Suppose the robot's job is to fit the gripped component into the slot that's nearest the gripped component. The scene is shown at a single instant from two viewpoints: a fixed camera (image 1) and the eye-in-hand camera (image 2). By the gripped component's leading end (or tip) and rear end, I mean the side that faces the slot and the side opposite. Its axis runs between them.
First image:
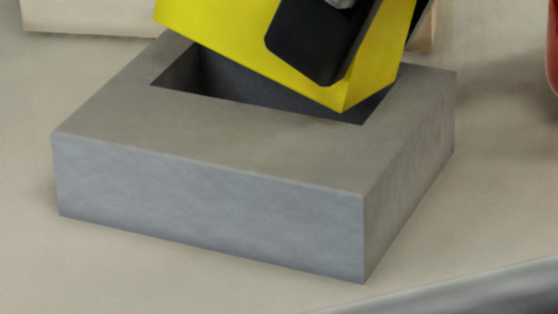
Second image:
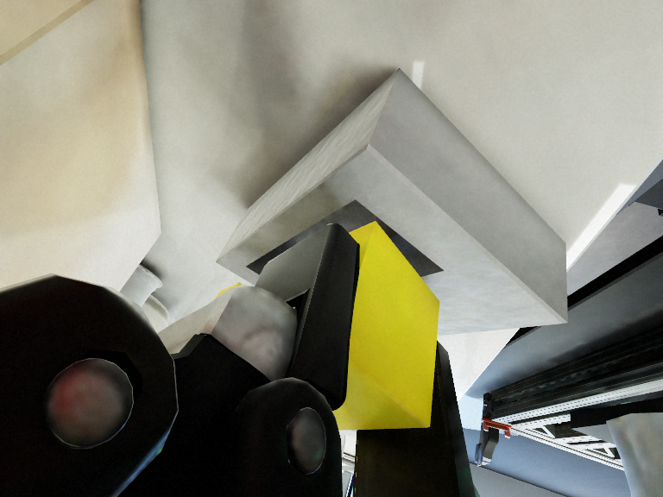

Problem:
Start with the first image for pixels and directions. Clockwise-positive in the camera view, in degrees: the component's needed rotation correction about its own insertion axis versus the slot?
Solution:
-9°
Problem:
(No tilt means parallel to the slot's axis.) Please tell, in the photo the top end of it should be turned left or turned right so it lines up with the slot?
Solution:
left
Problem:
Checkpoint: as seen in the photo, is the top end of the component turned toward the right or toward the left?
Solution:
right
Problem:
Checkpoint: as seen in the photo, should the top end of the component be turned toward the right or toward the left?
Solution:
left
